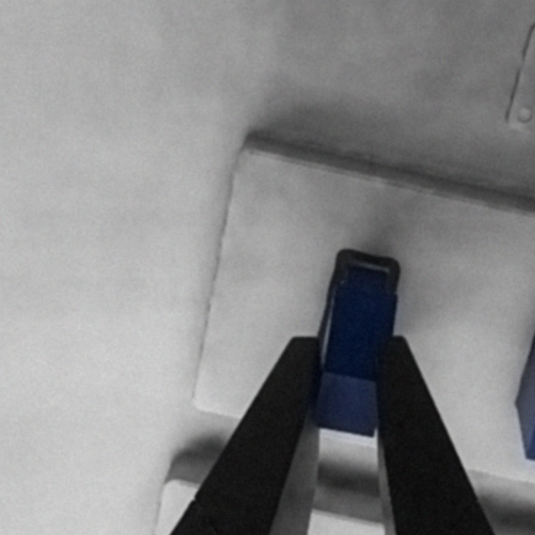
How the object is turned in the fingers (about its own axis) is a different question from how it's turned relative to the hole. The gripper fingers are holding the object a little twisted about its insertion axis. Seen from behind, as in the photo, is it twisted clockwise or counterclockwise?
Clockwise

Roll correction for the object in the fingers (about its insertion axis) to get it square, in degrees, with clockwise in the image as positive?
-12°

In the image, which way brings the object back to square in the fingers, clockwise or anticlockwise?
anticlockwise

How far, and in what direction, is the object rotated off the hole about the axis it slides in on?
2 degrees counterclockwise

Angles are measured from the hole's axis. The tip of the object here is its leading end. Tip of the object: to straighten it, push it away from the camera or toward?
Away

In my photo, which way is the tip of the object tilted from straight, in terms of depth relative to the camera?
Toward the camera

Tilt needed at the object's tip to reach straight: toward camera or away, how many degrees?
Away, 4°
